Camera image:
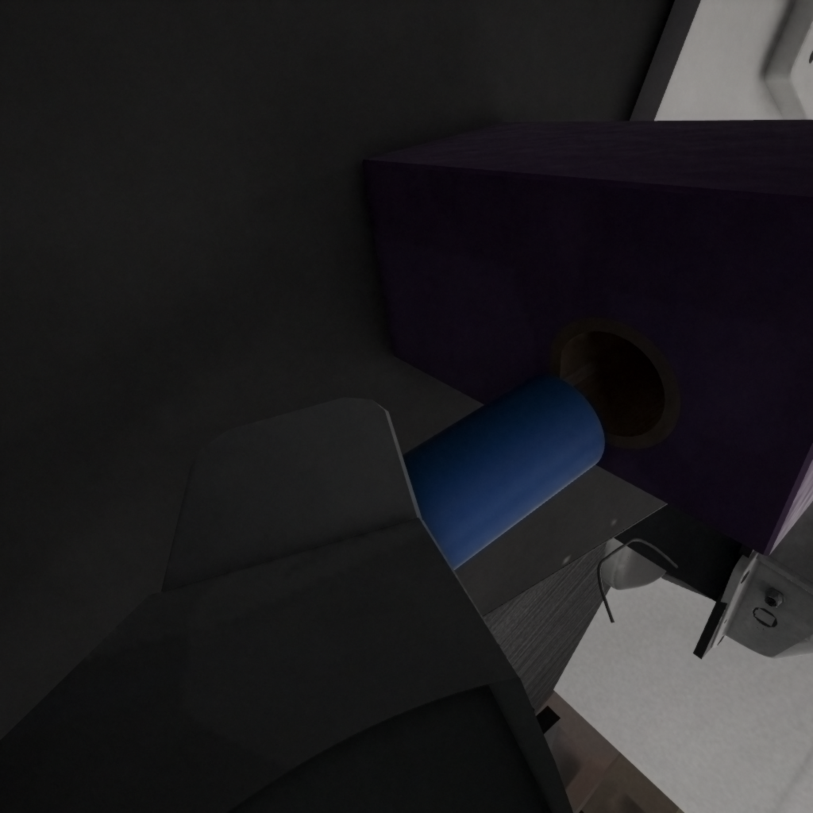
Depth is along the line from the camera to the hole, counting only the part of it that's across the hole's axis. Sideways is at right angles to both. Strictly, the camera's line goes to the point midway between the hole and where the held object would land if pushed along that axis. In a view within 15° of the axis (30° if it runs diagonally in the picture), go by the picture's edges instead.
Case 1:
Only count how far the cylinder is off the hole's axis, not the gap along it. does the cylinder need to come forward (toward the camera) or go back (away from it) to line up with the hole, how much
forward, 2.6 mm
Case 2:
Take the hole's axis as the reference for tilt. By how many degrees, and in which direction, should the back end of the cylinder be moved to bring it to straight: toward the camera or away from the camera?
5.0°, toward the camera
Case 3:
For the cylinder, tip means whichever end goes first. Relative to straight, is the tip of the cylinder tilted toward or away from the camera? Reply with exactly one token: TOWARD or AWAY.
TOWARD
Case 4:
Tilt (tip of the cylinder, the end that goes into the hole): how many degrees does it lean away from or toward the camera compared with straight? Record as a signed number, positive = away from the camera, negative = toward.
-5.0°
